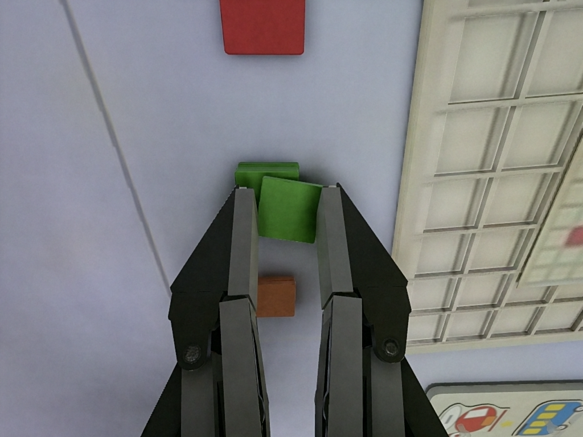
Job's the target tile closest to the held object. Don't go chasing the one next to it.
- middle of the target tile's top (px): x=267, y=200
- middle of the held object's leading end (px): x=289, y=210
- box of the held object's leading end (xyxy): [254, 175, 326, 240]
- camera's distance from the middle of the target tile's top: 12.1 cm
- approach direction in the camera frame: [-0.04, -0.52, 0.85]
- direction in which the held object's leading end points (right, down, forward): [-0.04, -0.43, 0.90]
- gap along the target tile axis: 4.7 mm
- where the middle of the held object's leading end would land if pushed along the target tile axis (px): x=289, y=204
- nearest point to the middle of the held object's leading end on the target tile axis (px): x=267, y=205

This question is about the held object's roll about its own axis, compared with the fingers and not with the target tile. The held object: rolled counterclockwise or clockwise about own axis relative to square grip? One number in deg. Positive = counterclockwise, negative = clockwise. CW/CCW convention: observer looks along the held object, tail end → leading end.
-10.2

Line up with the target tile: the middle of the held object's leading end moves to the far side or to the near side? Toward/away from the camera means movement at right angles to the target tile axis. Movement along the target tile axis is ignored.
near side

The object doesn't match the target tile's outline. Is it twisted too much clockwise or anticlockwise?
clockwise

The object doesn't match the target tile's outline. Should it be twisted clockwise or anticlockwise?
anticlockwise

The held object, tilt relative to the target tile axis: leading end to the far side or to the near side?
far side

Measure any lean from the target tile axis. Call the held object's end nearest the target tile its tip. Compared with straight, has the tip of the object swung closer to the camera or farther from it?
farther

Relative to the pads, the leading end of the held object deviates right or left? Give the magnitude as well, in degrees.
Unclear from this view: probably between 4.0° left and 29.0° right. A closer look or another angle would help.
